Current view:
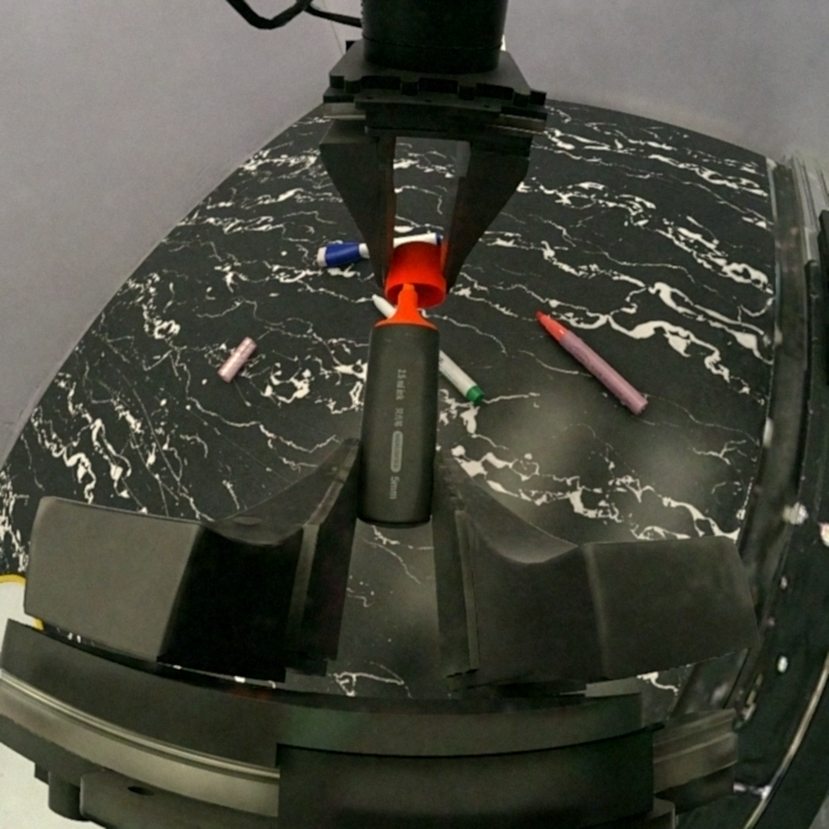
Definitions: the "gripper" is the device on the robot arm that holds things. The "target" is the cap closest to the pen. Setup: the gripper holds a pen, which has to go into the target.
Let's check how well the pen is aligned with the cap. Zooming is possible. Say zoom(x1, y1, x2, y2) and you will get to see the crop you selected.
zoom(330, 220, 450, 340)
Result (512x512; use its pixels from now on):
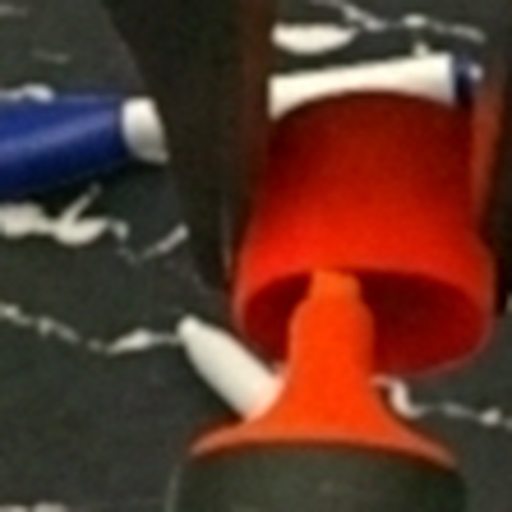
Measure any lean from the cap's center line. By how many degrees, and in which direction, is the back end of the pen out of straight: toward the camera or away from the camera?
5°, away from the camera
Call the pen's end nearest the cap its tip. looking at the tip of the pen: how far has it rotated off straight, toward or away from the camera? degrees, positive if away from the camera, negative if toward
-5°
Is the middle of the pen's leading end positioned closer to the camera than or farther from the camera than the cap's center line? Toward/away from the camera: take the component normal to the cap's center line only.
Closer
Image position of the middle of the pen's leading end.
(336,271)
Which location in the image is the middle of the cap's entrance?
(362,323)
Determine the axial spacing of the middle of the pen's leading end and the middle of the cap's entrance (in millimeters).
3 mm
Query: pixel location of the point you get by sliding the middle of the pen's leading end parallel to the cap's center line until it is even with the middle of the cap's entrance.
(337,251)
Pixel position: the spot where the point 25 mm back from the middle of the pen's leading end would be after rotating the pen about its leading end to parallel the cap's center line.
(320,457)
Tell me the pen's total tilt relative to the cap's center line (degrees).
5 degrees
